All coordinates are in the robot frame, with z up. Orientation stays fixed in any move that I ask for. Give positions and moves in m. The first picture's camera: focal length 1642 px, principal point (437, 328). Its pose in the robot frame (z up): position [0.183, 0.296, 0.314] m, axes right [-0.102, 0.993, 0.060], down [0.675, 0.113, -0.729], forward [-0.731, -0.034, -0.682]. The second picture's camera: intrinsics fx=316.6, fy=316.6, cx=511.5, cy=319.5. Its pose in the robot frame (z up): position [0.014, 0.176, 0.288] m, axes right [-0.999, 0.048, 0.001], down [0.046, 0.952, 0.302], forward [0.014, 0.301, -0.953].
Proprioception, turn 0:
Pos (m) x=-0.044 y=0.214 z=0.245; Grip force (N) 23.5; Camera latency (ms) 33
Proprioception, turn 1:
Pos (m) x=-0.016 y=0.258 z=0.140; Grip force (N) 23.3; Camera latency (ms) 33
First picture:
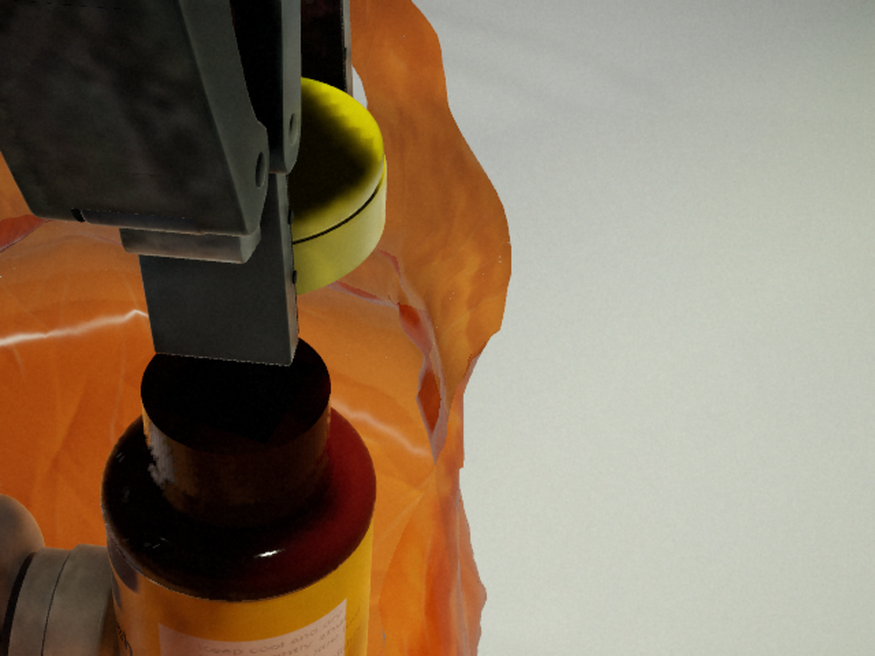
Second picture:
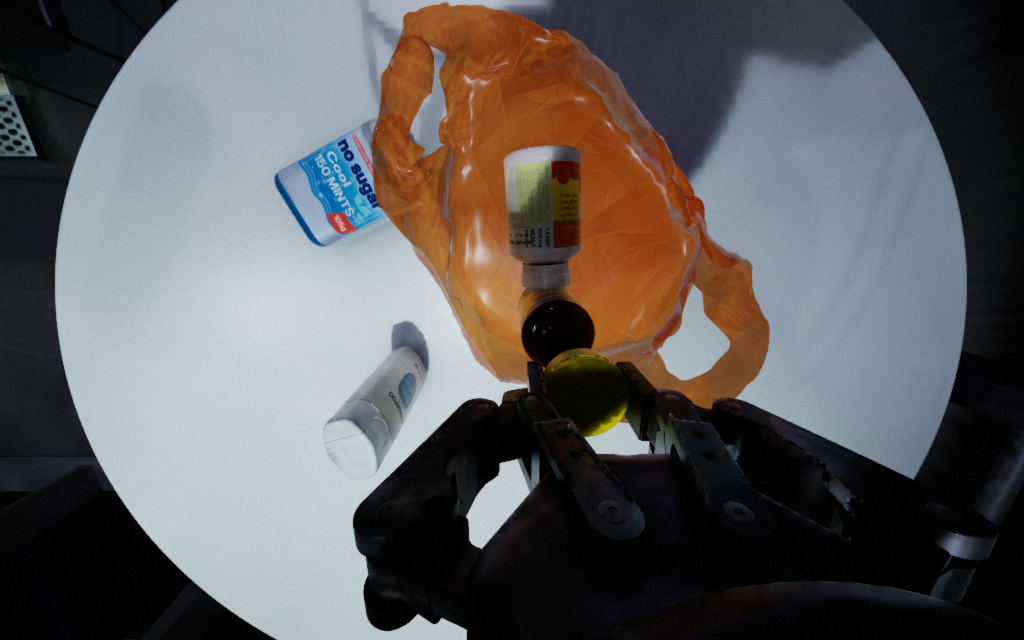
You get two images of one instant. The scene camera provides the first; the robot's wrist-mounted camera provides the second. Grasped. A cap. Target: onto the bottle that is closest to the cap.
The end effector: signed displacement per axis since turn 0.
x=0.028 y=0.044 z=-0.105
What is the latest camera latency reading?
33 ms
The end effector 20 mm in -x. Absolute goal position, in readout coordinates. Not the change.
x=-0.036 y=0.258 z=0.140
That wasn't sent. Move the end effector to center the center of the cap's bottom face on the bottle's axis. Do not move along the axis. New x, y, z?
x=-0.014 y=0.254 z=0.140
